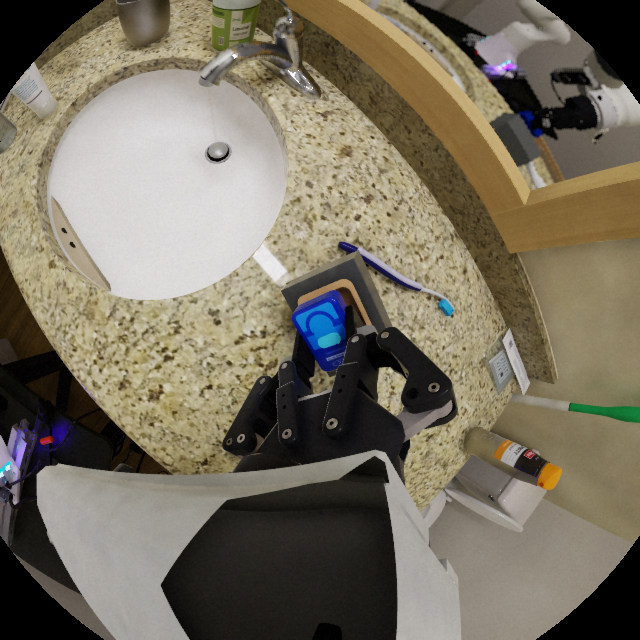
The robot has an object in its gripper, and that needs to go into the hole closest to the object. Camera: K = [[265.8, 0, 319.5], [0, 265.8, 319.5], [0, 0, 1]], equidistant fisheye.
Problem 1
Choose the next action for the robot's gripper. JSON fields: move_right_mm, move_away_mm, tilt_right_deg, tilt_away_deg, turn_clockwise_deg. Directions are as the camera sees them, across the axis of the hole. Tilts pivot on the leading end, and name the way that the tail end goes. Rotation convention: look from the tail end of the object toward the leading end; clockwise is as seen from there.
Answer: {"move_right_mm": 5.2, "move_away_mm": 5.1, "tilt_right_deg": -3, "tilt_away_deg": 2, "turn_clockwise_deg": 1}
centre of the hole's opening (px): (339, 325)
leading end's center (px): (332, 327)
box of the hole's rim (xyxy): [301, 284, 376, 360]
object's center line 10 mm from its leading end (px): (330, 332)
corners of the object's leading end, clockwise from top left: (294, 306), (337, 287), (368, 346), (327, 361)
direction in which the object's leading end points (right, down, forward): [0.19, -0.43, 0.88]
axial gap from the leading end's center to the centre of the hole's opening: 16.6 mm
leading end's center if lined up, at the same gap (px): (336, 334)
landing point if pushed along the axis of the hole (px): (336, 318)
